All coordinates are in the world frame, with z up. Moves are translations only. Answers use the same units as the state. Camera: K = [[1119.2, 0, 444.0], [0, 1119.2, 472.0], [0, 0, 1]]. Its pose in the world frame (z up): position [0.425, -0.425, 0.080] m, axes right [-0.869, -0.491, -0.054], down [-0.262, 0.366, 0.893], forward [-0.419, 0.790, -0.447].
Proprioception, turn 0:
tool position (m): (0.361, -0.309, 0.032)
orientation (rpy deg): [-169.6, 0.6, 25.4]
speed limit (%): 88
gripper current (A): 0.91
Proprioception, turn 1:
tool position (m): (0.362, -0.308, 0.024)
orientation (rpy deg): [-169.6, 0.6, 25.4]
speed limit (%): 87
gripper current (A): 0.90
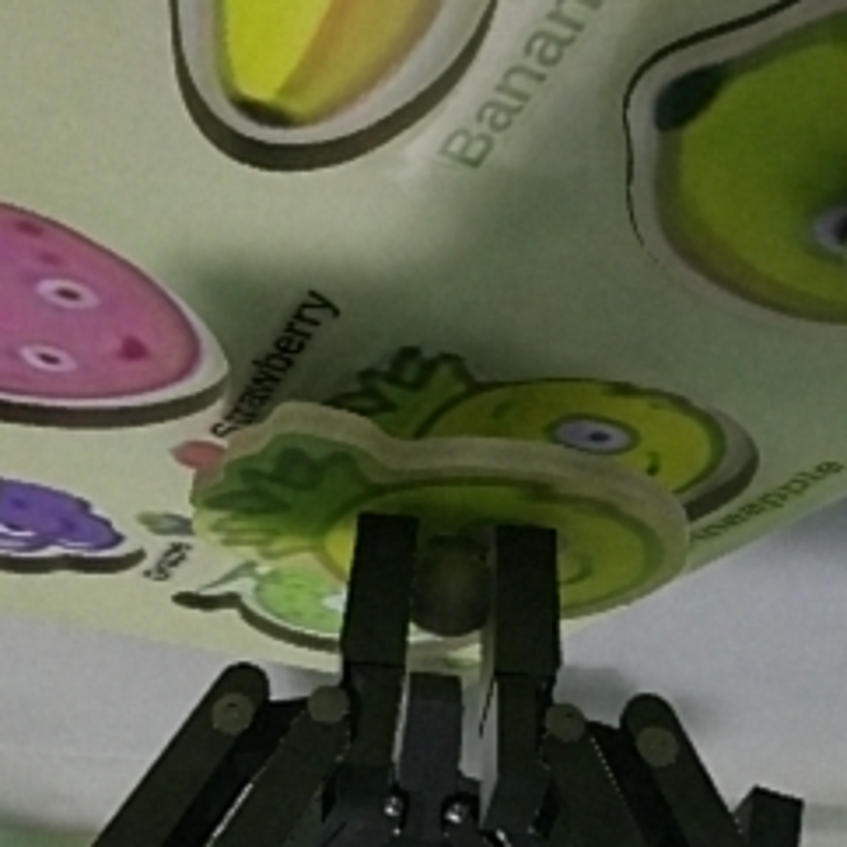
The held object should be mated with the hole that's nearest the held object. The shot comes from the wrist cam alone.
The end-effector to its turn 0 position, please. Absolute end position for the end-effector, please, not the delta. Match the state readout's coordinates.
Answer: (0.361, -0.309, 0.032)
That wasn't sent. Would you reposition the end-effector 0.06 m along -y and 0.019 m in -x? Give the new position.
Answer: (0.343, -0.368, 0.024)
